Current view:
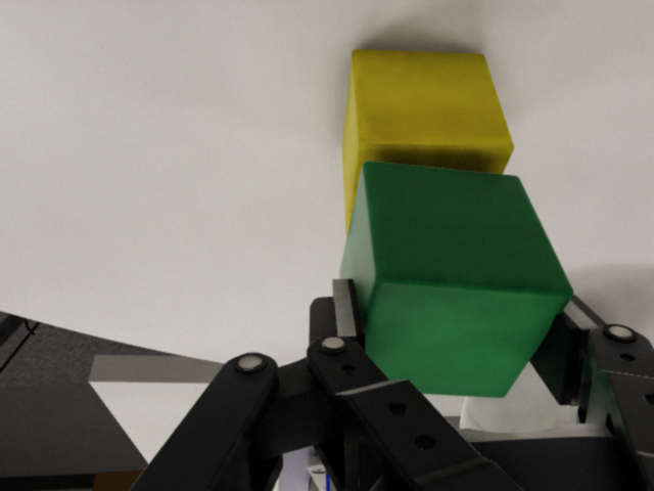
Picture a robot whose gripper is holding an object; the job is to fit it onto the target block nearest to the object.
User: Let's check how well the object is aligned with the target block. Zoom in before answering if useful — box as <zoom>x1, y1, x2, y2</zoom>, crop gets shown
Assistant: <zoom>280, 20, 640, 380</zoom>
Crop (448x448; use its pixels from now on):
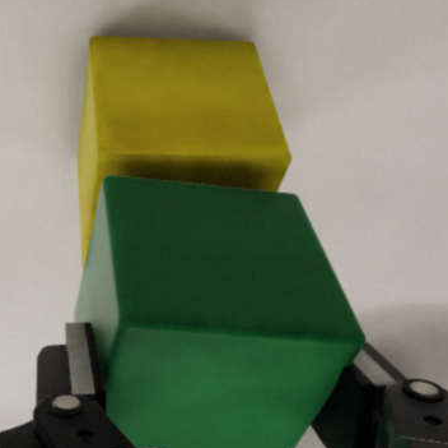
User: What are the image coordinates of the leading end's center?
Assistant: (177, 256)
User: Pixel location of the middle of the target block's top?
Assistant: (177, 222)
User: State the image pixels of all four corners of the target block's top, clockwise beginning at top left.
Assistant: (98, 152), (295, 158), (240, 277), (81, 274)
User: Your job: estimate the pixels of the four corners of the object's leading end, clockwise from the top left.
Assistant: (103, 171), (299, 191), (236, 325), (72, 313)
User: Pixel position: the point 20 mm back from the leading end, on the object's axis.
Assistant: (189, 309)
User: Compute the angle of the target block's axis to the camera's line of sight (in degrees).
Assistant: 50
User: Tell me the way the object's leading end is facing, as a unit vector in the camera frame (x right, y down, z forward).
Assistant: [-0.02, -0.68, 0.73]
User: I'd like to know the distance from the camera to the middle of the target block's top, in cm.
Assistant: 18.6 cm
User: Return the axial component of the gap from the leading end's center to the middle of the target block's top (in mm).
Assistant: 9.4
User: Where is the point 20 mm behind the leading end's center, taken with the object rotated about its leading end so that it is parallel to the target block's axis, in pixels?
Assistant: (187, 318)
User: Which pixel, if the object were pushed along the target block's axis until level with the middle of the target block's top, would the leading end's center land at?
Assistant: (173, 230)
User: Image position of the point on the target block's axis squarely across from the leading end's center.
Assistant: (182, 248)
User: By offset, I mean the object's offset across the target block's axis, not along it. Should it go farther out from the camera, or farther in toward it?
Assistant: Farther in toward the camera, 3.1 mm.
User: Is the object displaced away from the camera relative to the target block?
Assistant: Yes
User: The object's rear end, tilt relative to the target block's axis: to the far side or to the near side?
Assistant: near side
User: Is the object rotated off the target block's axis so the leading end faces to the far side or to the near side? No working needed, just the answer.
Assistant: far side
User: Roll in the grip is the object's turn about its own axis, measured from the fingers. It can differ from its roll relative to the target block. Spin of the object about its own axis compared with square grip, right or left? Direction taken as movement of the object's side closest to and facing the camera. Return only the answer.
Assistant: right
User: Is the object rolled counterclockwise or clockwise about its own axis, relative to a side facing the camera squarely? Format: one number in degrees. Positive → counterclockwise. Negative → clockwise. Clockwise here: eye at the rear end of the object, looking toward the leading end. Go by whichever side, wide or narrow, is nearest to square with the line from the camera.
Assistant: -24
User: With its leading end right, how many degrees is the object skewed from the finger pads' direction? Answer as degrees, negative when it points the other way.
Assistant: 1
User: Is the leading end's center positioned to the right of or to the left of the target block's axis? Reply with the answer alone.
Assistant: left
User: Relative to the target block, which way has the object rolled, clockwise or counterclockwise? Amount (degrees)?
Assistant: 5° clockwise
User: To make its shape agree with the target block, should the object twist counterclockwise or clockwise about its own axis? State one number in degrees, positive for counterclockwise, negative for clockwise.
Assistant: 5
